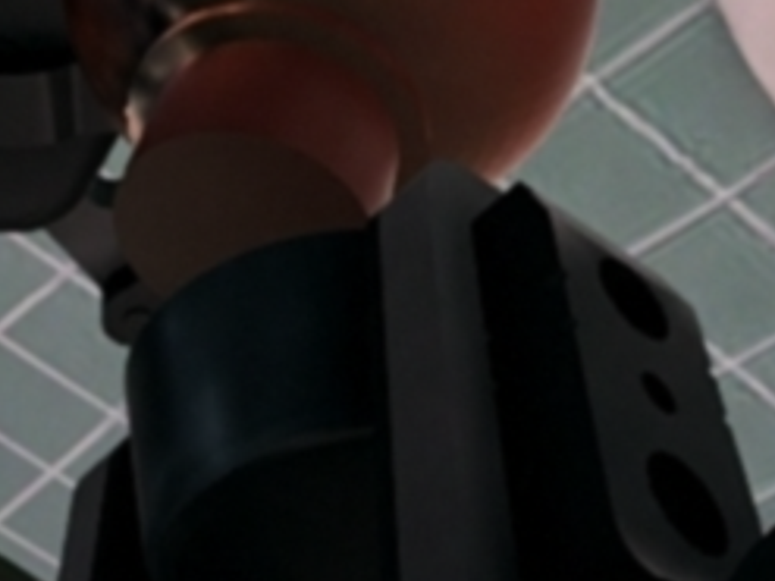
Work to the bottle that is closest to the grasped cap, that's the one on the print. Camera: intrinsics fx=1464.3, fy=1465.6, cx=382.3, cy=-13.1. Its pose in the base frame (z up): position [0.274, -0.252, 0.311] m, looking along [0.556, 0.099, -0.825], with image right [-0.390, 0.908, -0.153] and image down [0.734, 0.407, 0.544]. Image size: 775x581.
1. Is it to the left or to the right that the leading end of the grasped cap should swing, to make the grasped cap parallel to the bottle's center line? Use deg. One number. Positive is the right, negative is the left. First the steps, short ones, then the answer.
Leading end at [316, 353]
10 mm back along its center line: [340, 464]
If it were straight, that would be at [291, 454]
The difference has a component of 50.9 px to the right
At about 13.36 px/mm, that's 50.9 / 13.36 = 3.8 mm
Its tail end leans asin(3.8 / 10) = 22° that way, so its leading end points to the left
So: 22
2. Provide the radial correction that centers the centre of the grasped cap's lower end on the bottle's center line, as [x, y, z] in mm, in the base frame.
[8.5, -7.7, 0.0]
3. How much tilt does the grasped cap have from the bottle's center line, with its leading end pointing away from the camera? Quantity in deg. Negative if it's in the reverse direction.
-3
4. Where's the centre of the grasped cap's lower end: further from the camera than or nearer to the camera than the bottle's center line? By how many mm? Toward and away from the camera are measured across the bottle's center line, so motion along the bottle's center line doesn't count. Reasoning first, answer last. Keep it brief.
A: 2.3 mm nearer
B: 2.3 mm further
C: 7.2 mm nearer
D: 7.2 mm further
Leading end at [316, 353], bottle at [243, 237]
Gap along the axis ≈ 17.1 mm
Pushed straight on, it lands at [353, 210]
Its miss has a component of 57.3 px nearer to the camera
Scale that way ≈ 8.0 px/mm
Offset = 57.3 / 8.0 = 7.2 mm
So: C
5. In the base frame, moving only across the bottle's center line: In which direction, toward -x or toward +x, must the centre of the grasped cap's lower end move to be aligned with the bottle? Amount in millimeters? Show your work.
Move to the right ≈ -8.9 mm, along [-0.16, 0.99, 0.00]
Move further from the camera ≈ 7.2 mm, along [0.99, 0.16, 0.00]
x: -8.9 × -0.16 + 7.2 × 0.99 = 8.6 mm
So: 8.6 mm +x
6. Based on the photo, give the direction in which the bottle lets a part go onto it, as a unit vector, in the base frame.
[0.00, 0.00, -1.00]
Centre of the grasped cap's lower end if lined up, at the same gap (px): [195, 379]
